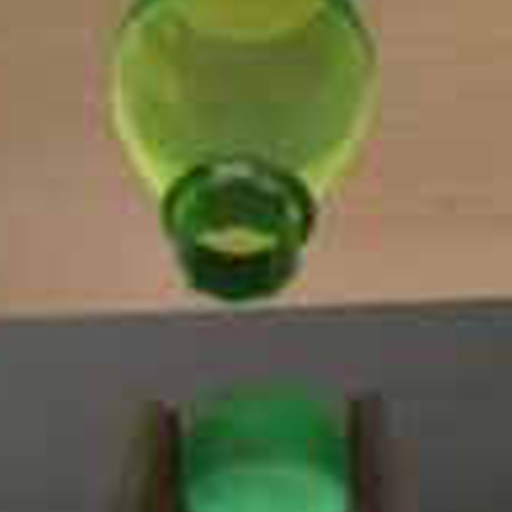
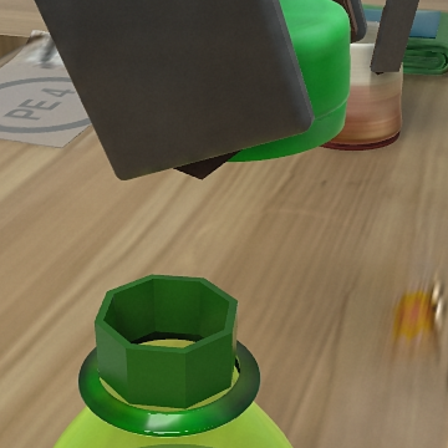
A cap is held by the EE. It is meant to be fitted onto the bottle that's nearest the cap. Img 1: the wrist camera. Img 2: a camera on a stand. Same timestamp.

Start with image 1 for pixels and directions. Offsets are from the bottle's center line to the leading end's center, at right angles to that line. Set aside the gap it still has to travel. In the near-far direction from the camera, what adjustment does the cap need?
Move it nearer the camera.
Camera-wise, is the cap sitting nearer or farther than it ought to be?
farther
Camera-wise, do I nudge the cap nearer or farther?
nearer
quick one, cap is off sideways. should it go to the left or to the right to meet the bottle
to the left
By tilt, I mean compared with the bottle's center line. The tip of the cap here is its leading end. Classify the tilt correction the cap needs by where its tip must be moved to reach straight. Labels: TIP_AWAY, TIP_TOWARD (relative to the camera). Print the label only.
TIP_TOWARD
